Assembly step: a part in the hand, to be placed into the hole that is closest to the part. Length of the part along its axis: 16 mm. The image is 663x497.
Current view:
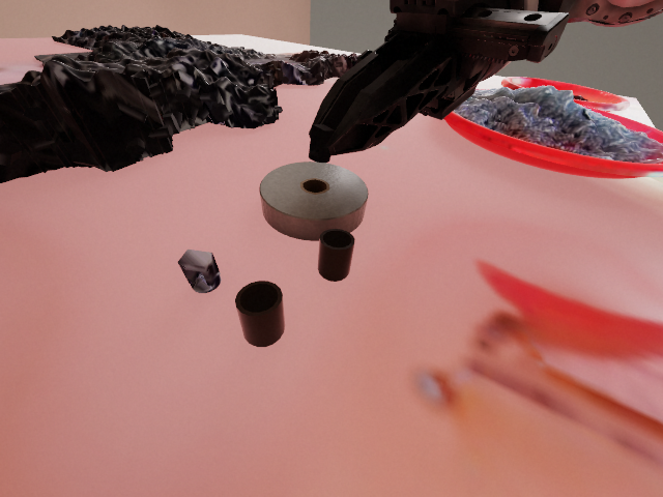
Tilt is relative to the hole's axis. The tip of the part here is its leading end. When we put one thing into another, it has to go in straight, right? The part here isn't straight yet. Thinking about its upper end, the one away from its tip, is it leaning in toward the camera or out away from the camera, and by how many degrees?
Out away from the camera, 6 degrees.
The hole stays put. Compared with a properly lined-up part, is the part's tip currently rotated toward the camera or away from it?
The tip is rotated 6° toward the camera.
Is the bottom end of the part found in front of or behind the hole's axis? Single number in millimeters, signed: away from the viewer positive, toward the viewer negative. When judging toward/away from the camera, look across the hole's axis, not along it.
1.5
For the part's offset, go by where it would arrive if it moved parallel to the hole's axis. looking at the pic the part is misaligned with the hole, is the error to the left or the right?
to the right
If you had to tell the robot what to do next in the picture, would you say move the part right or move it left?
I'd say move it left.
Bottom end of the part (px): [319, 159]
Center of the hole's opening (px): [314, 185]
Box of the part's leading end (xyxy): [308, 155, 329, 163]
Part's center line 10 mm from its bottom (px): [322, 140]
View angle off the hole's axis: 59°
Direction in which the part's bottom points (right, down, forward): [-0.18, 0.76, 0.62]
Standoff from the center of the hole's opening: 15.2 mm
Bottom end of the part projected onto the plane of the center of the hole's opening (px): [317, 184]
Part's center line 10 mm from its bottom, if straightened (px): [319, 140]
